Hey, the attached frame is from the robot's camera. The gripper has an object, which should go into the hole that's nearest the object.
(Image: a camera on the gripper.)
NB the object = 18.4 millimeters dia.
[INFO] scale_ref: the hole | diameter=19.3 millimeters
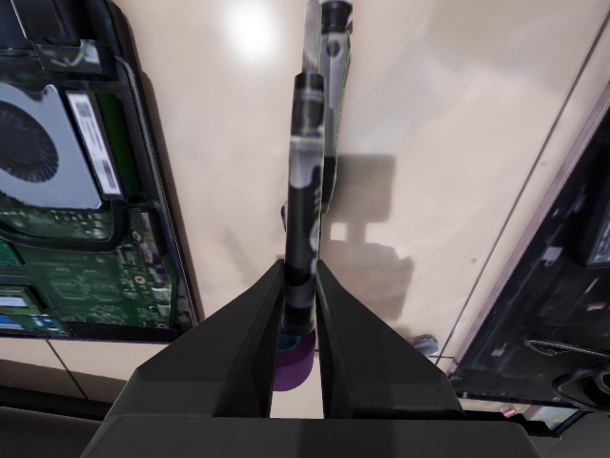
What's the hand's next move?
Tilt the object's rear end 7 deg nearer to the camera, pivoting on its leading end. Move the object 9 mm to the left and 1 mm further from the camera. Then guide it straight in.
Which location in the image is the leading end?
(298, 325)
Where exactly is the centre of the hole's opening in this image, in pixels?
(282, 333)
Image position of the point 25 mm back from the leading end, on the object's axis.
(300, 286)
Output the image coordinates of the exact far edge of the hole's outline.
(283, 319)
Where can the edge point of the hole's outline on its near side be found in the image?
(281, 349)
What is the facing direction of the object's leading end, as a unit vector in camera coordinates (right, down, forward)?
[-0.05, 0.95, 0.32]
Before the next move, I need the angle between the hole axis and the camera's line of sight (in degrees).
39
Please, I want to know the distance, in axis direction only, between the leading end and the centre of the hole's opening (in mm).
8
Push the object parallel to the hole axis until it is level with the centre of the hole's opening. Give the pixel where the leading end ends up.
(297, 335)
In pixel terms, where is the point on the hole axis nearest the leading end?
(282, 323)
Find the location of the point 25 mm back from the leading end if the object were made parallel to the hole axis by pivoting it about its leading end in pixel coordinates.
(300, 290)
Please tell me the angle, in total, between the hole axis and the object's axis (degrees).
7
